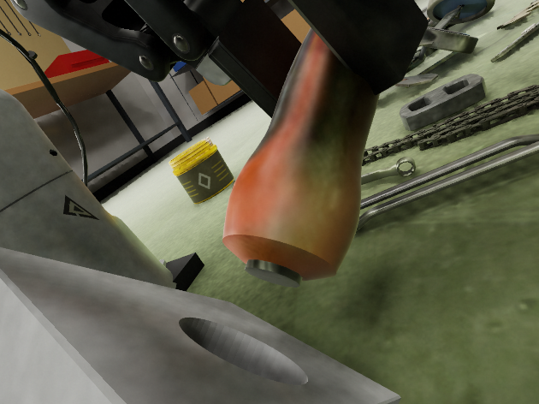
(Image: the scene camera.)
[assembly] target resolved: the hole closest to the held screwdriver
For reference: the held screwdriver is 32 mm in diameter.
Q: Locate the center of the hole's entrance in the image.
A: (242, 347)
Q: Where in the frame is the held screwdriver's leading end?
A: (271, 277)
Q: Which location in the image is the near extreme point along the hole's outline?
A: (235, 365)
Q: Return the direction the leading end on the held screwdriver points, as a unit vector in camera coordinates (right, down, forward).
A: [-0.31, 0.93, -0.21]
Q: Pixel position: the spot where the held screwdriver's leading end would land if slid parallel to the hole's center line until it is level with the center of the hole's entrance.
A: (241, 346)
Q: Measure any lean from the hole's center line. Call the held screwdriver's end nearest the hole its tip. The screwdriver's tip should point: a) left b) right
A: a
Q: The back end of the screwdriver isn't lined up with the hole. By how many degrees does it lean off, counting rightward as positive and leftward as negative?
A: -6°
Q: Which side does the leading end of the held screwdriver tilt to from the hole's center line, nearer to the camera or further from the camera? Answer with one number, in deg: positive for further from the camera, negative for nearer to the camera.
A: -12
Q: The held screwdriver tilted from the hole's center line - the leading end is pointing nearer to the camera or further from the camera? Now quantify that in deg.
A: 12° nearer
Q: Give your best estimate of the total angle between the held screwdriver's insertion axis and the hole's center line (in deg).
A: 13
